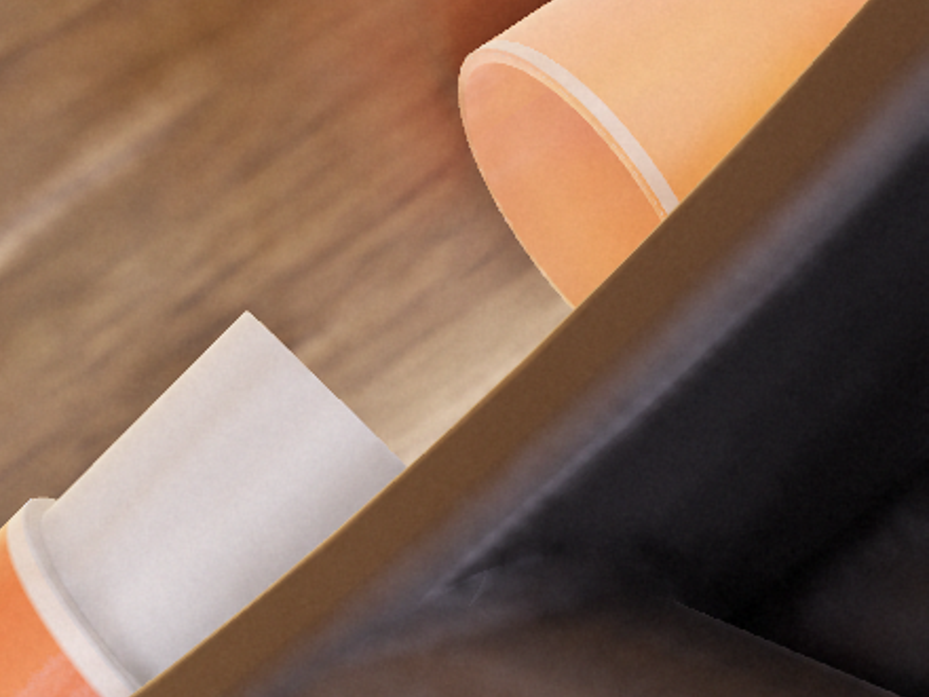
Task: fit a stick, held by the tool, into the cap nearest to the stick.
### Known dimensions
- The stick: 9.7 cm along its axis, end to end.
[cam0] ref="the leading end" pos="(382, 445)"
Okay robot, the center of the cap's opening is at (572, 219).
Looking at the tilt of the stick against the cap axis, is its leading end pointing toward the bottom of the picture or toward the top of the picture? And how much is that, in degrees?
10.9 degrees up
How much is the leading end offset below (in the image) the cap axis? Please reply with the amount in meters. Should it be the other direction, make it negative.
0.0053
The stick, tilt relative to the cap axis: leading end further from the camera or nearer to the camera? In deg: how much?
4.6 degrees nearer
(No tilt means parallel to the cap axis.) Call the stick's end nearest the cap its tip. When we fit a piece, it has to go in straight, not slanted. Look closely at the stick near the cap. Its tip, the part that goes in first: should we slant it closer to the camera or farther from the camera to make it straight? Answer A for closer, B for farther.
B
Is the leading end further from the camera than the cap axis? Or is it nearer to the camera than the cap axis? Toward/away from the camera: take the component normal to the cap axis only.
nearer
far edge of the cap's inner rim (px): (530, 253)
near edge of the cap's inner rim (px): (629, 171)
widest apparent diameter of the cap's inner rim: 361 px
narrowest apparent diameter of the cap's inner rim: 125 px
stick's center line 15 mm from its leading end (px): (214, 614)
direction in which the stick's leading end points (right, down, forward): [0.70, -0.71, -0.02]
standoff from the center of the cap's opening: 0.0209 m
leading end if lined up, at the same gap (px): (328, 384)
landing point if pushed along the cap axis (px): (653, 260)
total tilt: 11.8 degrees
